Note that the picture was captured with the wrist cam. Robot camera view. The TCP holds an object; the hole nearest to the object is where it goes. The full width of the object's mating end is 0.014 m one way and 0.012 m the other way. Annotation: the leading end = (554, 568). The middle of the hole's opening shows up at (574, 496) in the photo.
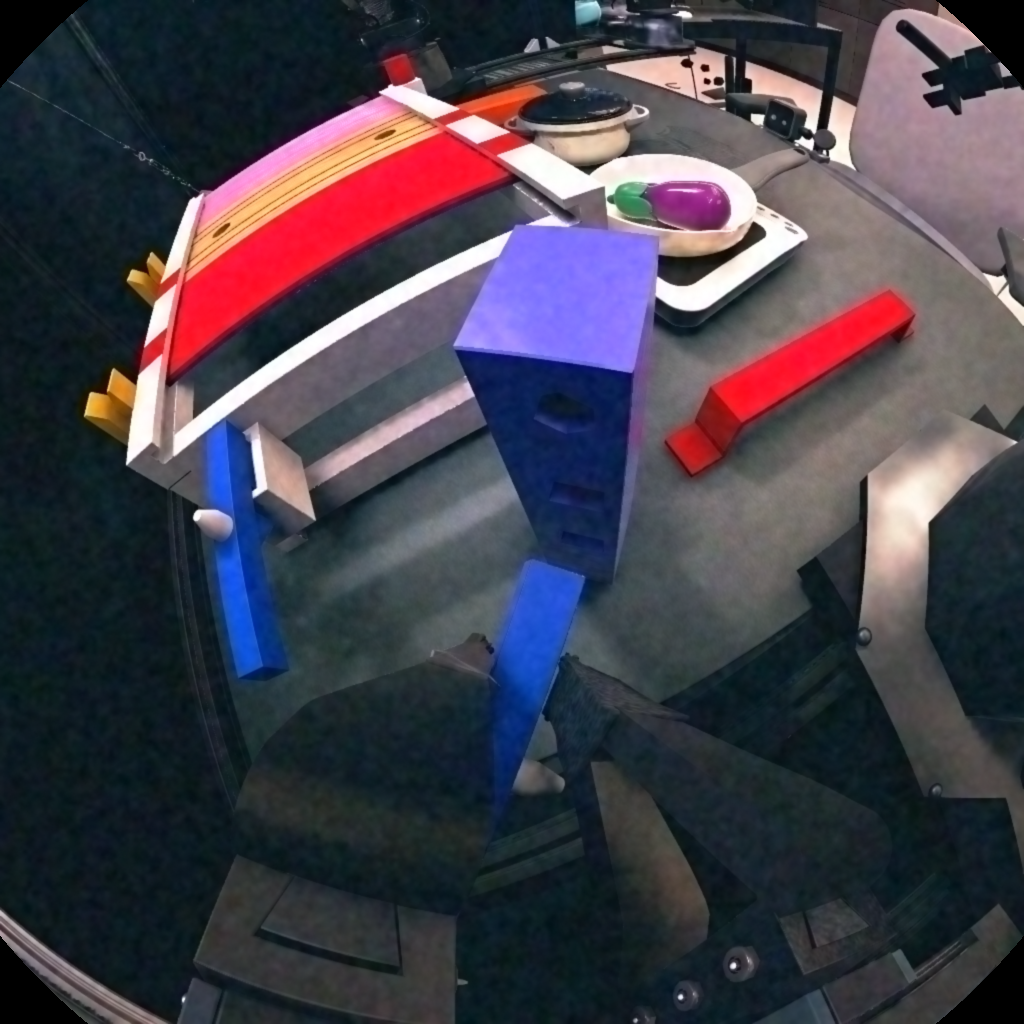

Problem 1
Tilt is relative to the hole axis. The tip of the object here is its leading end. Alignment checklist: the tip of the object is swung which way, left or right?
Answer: right

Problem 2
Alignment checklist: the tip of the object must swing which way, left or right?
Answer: left

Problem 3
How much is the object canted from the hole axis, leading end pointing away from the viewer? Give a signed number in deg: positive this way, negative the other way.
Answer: -6

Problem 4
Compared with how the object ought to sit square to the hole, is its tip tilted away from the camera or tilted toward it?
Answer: Toward it

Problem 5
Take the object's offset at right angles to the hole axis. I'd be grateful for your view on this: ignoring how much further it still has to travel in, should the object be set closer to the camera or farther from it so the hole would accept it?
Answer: farther

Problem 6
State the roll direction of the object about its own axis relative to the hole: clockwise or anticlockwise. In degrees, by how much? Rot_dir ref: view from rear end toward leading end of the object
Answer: clockwise, 19°
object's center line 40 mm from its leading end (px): (503, 718)
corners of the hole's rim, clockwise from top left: (542, 479), (604, 492), (604, 512), (548, 500)
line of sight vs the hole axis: 69°
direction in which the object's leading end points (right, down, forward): [0.32, -0.93, 0.19]
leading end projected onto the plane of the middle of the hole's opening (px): (578, 483)
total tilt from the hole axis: 7°
